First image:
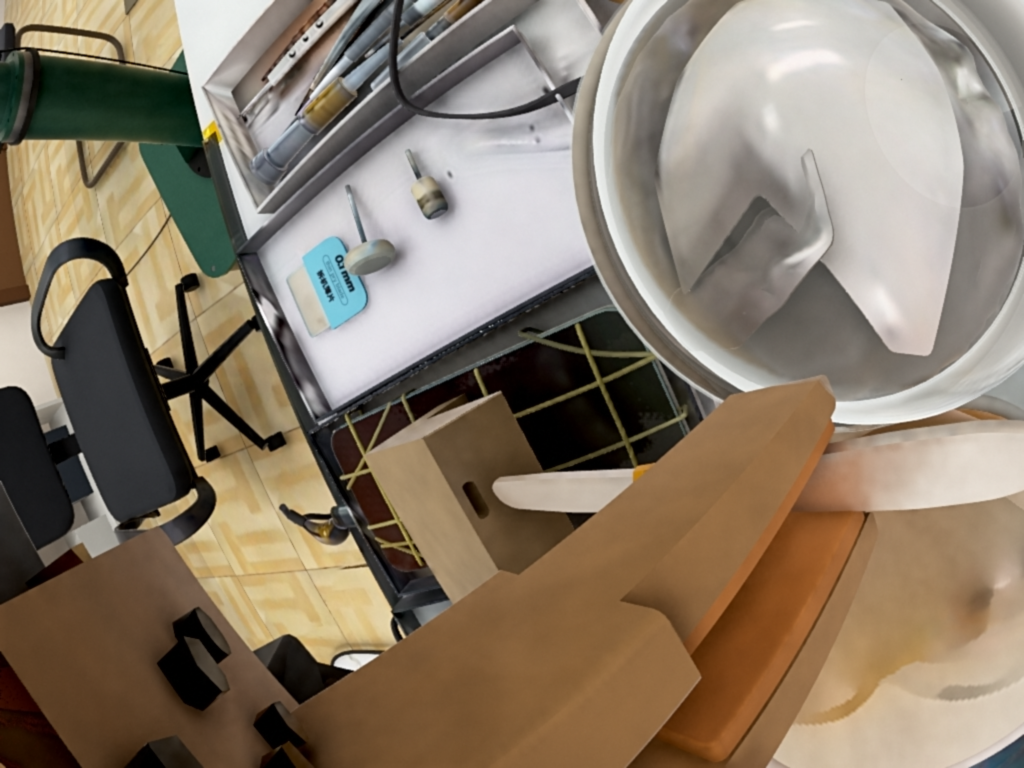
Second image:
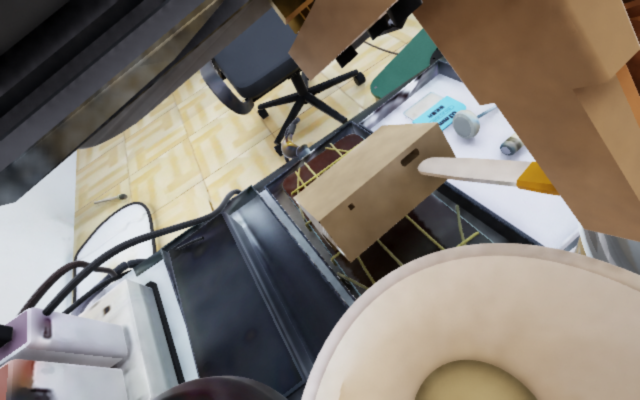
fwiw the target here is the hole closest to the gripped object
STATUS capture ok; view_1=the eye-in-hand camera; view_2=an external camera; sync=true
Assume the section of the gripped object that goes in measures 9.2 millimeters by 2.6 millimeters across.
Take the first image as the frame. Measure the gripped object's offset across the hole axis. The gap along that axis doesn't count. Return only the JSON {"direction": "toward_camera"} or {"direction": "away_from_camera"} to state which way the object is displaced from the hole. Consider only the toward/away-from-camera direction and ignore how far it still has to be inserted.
{"direction": "away_from_camera"}
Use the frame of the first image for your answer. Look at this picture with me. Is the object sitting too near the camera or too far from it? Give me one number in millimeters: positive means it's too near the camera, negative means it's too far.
-3.3 mm
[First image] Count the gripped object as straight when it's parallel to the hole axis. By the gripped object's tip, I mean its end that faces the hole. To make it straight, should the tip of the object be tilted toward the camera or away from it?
The tip should be tilted 3.0° toward the camera.
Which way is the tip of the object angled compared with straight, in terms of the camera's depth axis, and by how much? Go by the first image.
Away from the camera, 3.0°
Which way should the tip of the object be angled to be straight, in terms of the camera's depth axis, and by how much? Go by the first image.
Toward the camera, 3.0°
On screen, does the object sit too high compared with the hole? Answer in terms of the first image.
Yes
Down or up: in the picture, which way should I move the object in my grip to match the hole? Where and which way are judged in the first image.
down
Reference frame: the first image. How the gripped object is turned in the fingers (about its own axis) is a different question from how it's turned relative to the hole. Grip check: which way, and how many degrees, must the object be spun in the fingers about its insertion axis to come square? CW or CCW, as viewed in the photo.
CW 5.4°
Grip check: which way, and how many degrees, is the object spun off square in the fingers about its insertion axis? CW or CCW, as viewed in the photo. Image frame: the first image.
CCW 5.4°
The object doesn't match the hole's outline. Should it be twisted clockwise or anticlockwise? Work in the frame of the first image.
clockwise
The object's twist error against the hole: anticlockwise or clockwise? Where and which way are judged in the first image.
The twist error is anticlockwise.
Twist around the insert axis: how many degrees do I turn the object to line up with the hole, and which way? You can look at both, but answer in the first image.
9.4°, clockwise
